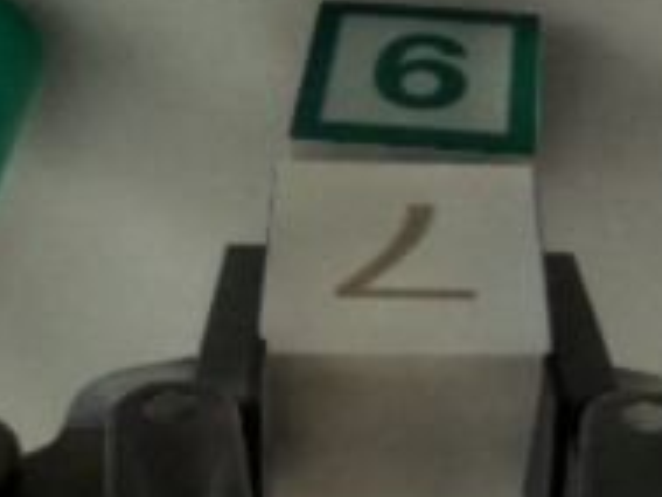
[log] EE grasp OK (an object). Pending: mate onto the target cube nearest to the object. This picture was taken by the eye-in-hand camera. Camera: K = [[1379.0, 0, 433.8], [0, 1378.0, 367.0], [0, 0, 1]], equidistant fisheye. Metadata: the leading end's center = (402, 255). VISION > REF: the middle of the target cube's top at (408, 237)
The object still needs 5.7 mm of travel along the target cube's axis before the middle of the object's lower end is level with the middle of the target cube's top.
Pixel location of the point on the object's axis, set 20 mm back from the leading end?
(402, 377)

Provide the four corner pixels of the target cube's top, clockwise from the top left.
(283, 137), (537, 155), (518, 326), (294, 309)

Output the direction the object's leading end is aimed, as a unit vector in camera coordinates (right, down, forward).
[-0.02, -0.74, 0.67]

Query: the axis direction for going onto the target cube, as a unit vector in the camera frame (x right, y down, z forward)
[0.08, -0.76, 0.65]

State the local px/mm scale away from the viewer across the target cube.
5.7

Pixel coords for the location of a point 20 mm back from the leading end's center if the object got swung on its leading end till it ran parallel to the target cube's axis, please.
(386, 380)

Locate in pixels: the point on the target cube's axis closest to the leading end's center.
(403, 269)

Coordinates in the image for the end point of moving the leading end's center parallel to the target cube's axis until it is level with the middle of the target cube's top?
(406, 223)

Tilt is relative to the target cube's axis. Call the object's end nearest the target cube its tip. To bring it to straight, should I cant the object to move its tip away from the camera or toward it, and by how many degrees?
Tip toward the camera, 2°

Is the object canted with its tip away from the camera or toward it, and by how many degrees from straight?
Tip away from the camera, 2°

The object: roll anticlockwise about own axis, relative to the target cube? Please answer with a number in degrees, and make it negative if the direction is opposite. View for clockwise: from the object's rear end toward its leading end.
0

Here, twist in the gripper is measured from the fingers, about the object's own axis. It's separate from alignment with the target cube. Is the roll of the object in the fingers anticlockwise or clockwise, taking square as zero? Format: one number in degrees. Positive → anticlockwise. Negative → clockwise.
1

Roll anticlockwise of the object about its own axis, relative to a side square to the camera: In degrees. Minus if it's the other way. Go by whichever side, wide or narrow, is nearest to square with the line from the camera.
-1

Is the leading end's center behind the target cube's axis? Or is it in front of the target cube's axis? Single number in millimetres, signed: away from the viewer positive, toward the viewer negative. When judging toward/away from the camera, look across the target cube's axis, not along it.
-2

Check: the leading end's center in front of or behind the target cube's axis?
in front

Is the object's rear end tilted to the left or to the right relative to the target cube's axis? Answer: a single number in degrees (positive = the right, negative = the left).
5

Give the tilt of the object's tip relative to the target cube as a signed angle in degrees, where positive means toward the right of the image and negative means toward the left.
-5°
